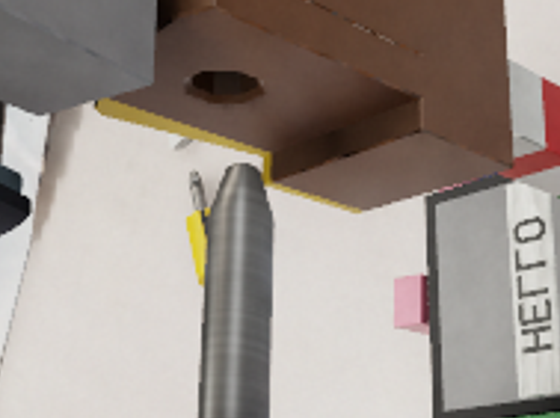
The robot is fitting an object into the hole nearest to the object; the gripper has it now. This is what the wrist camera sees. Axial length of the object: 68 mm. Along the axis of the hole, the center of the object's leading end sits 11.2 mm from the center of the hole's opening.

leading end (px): (242, 168)
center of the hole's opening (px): (224, 87)
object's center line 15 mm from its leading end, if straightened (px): (240, 306)
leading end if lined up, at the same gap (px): (221, 180)
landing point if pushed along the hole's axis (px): (244, 72)
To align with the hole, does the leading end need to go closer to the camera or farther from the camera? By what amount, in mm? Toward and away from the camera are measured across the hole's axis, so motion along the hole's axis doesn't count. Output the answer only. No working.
4.1 mm farther
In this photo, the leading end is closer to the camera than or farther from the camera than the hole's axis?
closer
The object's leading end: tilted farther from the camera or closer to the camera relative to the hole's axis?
farther
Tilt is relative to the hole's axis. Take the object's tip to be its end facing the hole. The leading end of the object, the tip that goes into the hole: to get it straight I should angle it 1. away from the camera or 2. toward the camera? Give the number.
2
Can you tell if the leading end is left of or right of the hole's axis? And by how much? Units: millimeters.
2.2 mm right
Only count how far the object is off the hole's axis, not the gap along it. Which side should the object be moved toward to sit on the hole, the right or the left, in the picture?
left
